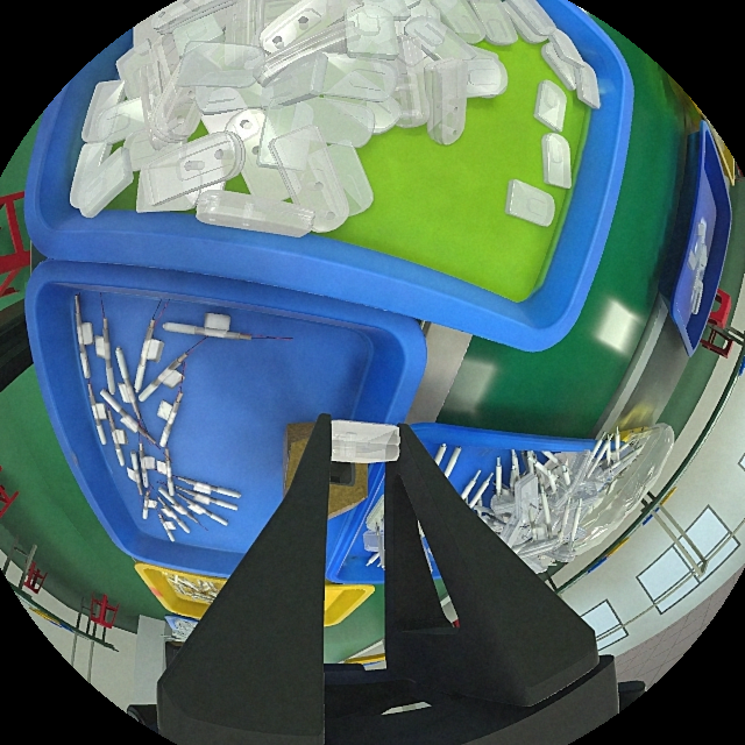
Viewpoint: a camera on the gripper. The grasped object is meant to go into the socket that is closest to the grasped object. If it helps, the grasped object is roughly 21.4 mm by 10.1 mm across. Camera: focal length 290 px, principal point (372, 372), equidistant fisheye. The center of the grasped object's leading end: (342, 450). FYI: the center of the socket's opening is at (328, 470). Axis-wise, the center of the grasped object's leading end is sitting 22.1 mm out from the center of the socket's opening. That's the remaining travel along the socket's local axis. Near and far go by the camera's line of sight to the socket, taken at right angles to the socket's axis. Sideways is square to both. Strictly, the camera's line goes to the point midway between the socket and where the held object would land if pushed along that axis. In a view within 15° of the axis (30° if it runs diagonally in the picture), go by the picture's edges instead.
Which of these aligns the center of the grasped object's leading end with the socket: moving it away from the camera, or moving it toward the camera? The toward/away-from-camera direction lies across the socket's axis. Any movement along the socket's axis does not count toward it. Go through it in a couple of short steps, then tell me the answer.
Leading end at (342, 450), socket at (328, 470)
Gap along the axis ≈ 22.1 mm
Pushed straight in, it lands at (332, 466)
Its miss has a component of 4.9 px away from the camera
Scale that way ≈ 1.83 px/mm
Offset = 4.9 / 1.83 = 2.7 mm
Answer: toward
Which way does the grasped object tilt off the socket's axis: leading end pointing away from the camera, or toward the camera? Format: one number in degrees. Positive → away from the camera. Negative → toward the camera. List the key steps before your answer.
Leading end at (342, 450)
30 mm back along its center line: (354, 445)
If it were straight, that would be at (361, 417)
The difference has a component of 24.7 px toward the camera
At about 2.49 px/mm, that's 24.7 / 2.49 = 9.9 mm
Its rear end leans asin(9.9 / 30) = 19° that way, so its leading end points away from the camera
Answer: 19
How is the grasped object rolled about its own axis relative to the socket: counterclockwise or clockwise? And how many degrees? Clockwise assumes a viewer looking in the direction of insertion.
2° counterclockwise
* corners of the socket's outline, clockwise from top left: (306, 455), (351, 461), (351, 484), (304, 478)
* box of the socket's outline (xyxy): [304, 455, 351, 484]
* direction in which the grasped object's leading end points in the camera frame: [-0.24, 0.32, 0.92]
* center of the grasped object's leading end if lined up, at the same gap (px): (338, 454)
